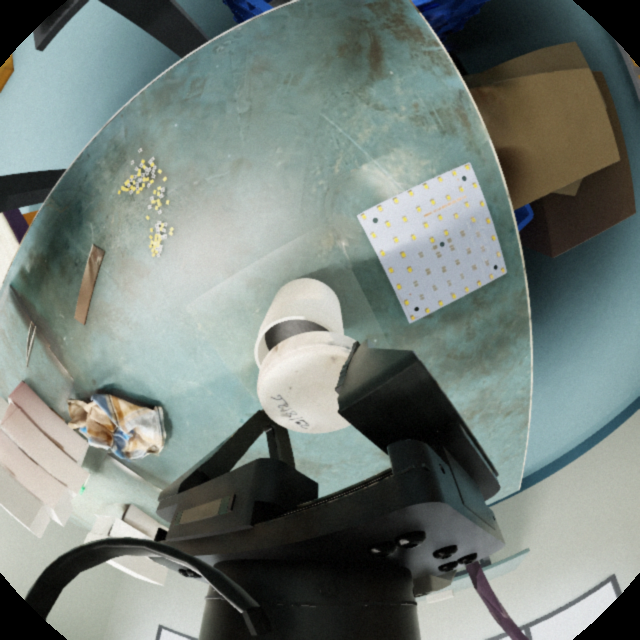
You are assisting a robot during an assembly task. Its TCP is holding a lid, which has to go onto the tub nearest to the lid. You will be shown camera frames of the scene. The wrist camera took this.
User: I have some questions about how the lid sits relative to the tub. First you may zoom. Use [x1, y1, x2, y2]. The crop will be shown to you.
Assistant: [210, 290, 410, 490]
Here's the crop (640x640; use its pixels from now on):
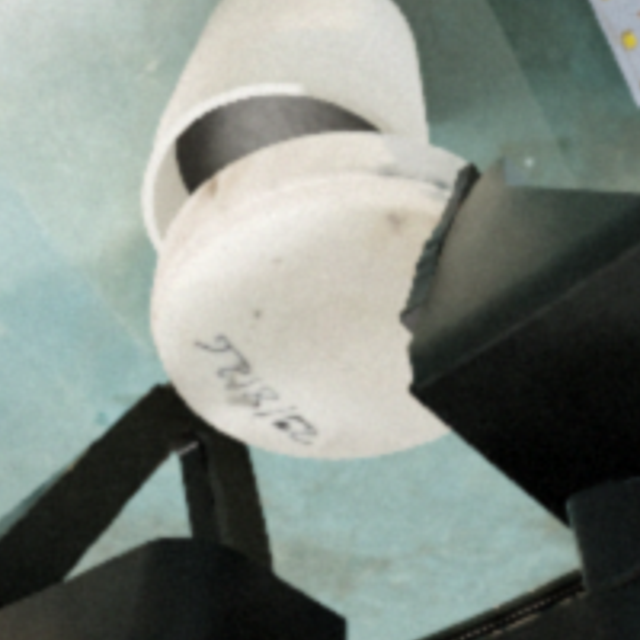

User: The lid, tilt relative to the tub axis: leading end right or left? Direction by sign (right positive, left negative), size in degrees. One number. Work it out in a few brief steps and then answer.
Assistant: Leading end at x=343, y=283
10 mm back along its center line: x=347, y=325
If it were straight, that would be at x=341, y=321
The difference has a component of 6.6 px right
At about 6.23 px/mm, that's 6.6 / 6.23 = 1.1 mm
Its rear end leans asin(1.1 / 10) = 6° that way, so its leading end points left
So: -6

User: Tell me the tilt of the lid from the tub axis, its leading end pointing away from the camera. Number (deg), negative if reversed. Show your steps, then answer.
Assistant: If it were straight, the lid would be seen about 38° from end-on
It's seen about 43° from end-on
Its rear end leans 43 - 38 = 5° farther from the camera, so its leading end points closer to the camera
So: -5

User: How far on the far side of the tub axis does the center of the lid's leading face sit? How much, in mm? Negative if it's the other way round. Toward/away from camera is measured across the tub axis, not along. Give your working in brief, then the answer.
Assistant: Leading end at x=343, y=283, tub at x=285, y=215
Gap along the axis ≈ 15.2 mm
Pushed straight on, it lands at x=345, y=232
Its miss has a component of 11.0 px farther from the camera
Scale that way ≈ 4.52 px/mm
Offset = 11.0 / 4.52 = 2.4 mm
So: 2.4

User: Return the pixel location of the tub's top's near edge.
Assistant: x=295, y=83

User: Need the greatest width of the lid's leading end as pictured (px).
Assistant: 367 px

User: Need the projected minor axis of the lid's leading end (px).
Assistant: 269 px

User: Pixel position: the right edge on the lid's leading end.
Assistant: x=520, y=283

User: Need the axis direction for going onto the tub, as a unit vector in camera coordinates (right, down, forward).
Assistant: [0.02, -0.43, 0.90]

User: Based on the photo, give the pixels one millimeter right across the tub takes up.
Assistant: 5.5

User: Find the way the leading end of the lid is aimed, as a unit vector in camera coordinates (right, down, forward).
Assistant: [-0.08, -0.51, 0.85]

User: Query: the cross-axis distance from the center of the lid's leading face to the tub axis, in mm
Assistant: 11.5 mm
